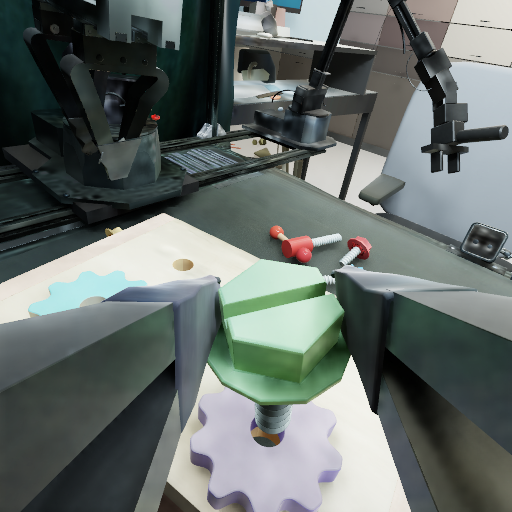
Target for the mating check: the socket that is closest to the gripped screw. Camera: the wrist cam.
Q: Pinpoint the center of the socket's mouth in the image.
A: (267, 429)
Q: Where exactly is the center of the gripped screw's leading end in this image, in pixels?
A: (271, 417)
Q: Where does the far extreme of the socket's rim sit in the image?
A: (271, 413)
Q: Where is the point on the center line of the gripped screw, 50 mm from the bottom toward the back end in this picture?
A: (275, 322)
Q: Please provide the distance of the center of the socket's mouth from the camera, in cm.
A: 13.3 cm
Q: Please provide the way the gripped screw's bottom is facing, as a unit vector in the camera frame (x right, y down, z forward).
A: [0.01, 0.75, 0.66]
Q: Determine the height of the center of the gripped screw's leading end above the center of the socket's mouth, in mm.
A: 10.0 mm
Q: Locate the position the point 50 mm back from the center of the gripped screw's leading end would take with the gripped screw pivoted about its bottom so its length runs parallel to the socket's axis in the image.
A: (302, 305)
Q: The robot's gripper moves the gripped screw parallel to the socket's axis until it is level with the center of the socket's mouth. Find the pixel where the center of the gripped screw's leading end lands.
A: (266, 433)
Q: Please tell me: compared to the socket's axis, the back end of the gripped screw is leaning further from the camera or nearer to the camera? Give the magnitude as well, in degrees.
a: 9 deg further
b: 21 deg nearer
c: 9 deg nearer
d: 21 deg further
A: c
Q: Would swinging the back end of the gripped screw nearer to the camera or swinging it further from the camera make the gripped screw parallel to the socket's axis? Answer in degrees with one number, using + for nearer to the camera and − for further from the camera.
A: -9
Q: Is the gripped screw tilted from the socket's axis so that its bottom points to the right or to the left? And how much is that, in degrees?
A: right, 6 deg
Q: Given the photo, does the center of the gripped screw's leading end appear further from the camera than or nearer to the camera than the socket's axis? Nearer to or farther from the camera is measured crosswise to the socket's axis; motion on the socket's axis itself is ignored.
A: nearer
